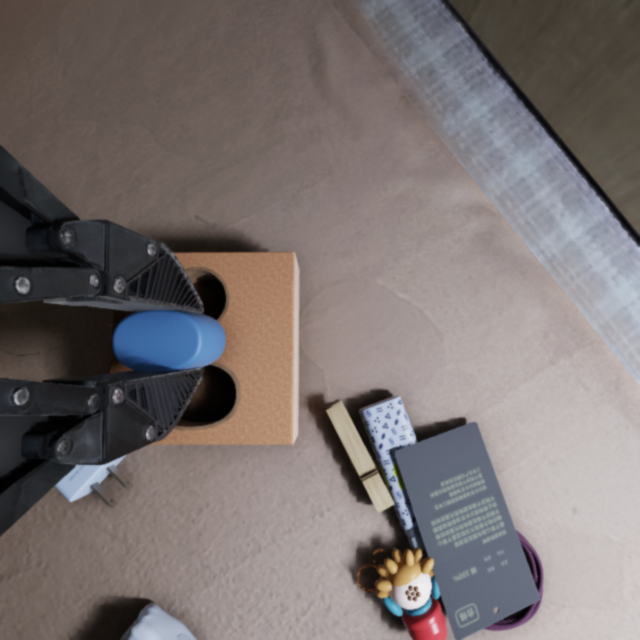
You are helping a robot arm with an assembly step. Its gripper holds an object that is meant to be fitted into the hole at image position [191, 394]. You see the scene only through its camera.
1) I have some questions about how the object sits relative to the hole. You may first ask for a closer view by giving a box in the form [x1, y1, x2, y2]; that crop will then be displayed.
[80, 210, 340, 470]
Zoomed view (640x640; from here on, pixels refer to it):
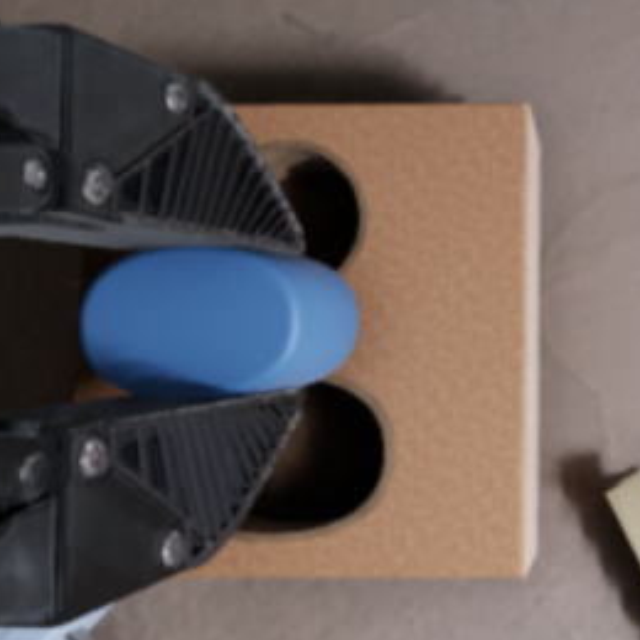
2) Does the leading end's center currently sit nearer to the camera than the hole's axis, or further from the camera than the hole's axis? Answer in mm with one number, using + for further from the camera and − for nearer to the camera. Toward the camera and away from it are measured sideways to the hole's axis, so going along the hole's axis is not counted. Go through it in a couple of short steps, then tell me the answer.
Leading end at (258, 321), hole at (275, 454)
Gap along the axis ≈ 4.8 mm
Pushed straight in, it lands at (266, 323)
Its miss has a component of 24.2 px further from the camera
Scale that way ≈ 4.79 px/mm
Offset = 24.2 / 4.79 = 5.1 mm
=> 5.1
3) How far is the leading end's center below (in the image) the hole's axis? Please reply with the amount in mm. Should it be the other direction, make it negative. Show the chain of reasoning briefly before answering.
Leading end at (258, 321), hole at (275, 454)
Gap along the axis ≈ 4.8 mm
Pushed straight in, it lands at (266, 323)
Its miss has a component of 129.9 px toward the top of the picture
Scale that way ≈ 4.88 px/mm
Offset = 129.9 / 4.88 = 26.6 mm
=> -26.6
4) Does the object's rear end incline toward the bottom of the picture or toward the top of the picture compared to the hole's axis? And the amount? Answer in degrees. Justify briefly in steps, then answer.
Leading end at (258, 321)
30 mm back along its center line: (195, 322)
If it were straight, that would be at (199, 306)
The difference has a component of 16.0 px toward the bottom of the picture
At about 5.74 px/mm, that's 16.0 / 5.74 = 2.8 mm
Its rear end leans asin(2.8 / 30) = 5° that way, so its leading end points toward the top of the picture
=> 5° down
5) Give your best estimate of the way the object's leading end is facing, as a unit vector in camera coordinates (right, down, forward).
[0.04, 0.05, 1.00]
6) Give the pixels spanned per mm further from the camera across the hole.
4.8
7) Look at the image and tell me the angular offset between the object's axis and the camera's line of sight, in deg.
20
